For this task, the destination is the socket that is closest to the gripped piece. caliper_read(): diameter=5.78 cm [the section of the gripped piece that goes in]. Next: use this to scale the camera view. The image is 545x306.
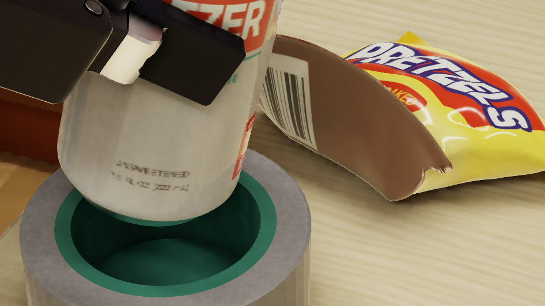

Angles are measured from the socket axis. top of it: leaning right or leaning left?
right

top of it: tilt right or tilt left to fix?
left

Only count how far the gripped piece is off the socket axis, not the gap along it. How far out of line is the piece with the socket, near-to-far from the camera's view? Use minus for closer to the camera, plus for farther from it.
+5 mm

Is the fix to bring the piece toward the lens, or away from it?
Toward the lens, 5 mm.

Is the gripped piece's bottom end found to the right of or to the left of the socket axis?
Left

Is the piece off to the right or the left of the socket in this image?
The left

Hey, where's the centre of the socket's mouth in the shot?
x=165, y=221

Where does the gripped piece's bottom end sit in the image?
x=144, y=179

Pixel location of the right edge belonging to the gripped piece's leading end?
x=217, y=186

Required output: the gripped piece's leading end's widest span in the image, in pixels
149 px

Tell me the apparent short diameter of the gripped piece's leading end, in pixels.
92 px

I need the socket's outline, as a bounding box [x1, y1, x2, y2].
[70, 162, 259, 285]

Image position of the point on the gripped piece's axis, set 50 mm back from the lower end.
x=171, y=50

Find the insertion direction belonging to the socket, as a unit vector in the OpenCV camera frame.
[0.00, 0.77, 0.64]

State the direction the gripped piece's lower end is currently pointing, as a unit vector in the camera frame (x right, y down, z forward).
[-0.22, 0.76, 0.62]

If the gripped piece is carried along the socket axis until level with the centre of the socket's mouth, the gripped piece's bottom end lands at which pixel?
x=147, y=212

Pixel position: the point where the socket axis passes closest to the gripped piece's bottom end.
x=163, y=188
